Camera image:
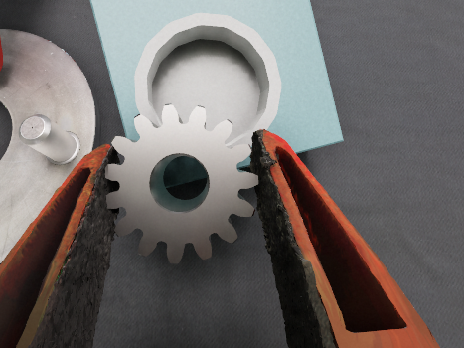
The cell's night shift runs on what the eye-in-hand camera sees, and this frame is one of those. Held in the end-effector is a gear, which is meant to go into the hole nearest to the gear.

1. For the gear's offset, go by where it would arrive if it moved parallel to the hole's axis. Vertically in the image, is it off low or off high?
Low

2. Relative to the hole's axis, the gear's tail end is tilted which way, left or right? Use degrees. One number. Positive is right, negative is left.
-3

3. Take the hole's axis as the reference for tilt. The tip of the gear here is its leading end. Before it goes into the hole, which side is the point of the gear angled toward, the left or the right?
It's angled toward the right.

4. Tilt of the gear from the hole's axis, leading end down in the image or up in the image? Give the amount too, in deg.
Down, 3°

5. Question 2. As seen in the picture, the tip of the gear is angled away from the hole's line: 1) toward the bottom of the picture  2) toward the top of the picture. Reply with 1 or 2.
1
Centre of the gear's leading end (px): x=185, y=177
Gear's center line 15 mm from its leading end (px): x=182, y=180
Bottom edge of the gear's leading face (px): x=185, y=240
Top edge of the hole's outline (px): x=208, y=24
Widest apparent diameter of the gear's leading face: 123 px
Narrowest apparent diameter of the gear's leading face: 121 px
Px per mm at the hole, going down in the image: 2.7
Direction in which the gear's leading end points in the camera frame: [-0.01, 0.04, 1.00]
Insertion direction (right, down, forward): [-0.07, -0.02, 1.00]
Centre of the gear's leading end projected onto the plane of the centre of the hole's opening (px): x=185, y=175
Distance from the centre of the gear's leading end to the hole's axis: 33.6 mm
